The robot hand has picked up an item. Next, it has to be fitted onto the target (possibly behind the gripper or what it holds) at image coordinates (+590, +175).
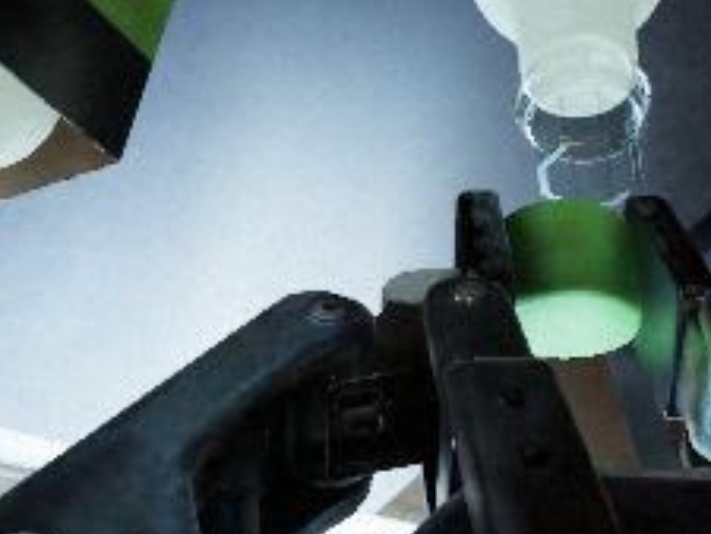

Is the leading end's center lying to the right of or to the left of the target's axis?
Left

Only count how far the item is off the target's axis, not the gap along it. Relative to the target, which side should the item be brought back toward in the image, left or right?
Right

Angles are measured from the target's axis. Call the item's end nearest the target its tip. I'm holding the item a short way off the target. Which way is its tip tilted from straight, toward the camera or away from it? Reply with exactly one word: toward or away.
toward

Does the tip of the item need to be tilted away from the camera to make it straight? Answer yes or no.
yes
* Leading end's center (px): (561, 236)
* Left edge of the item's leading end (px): (490, 241)
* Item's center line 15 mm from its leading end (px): (567, 313)
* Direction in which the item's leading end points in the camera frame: [0.02, -0.77, 0.64]
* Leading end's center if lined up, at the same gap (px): (596, 234)
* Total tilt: 6°
